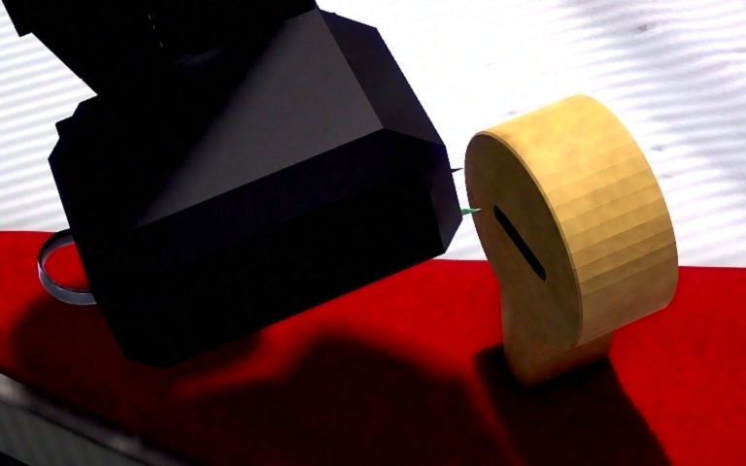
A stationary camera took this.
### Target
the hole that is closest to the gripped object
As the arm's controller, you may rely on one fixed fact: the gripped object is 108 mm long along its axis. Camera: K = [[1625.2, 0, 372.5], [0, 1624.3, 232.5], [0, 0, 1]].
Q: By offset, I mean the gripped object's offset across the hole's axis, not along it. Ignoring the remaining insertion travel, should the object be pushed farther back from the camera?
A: No.
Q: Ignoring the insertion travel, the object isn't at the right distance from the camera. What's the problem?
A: It's too far from the camera.
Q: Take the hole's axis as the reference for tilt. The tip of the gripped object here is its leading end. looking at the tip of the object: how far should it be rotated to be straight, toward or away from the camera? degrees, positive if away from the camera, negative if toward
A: -2°
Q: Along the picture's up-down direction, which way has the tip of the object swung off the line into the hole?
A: Downward
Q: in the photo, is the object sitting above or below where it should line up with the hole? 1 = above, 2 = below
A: 1
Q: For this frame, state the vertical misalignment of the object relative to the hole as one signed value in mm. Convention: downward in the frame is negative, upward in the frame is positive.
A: +16.5 mm
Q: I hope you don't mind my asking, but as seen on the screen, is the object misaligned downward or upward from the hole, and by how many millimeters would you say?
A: Upward, 16.5 mm
